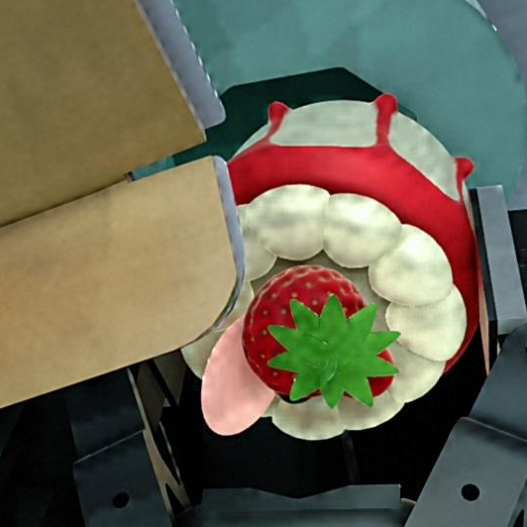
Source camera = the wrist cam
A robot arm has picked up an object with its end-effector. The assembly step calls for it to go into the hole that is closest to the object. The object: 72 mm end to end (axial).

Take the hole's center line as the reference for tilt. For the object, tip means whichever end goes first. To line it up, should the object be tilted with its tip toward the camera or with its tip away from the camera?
Tilt it 18° with its tip toward the camera.
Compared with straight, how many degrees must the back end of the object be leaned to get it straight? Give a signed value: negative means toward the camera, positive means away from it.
+18°
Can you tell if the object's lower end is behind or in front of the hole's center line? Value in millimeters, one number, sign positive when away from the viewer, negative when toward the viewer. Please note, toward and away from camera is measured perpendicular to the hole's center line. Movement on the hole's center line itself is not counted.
-1.2
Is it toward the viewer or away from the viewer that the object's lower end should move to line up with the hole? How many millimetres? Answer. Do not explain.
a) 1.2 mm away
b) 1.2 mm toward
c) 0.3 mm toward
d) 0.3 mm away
a
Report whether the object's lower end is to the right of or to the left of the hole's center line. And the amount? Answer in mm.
8.0 mm right
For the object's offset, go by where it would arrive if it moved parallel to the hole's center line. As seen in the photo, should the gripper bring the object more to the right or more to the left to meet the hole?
It should bring it more to the left.
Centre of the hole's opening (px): (295, 187)
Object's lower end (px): (338, 229)
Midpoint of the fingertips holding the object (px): (325, 235)
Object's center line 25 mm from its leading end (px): (328, 282)
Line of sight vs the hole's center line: 40 degrees
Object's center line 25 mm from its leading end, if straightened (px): (358, 305)
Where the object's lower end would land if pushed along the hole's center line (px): (324, 177)
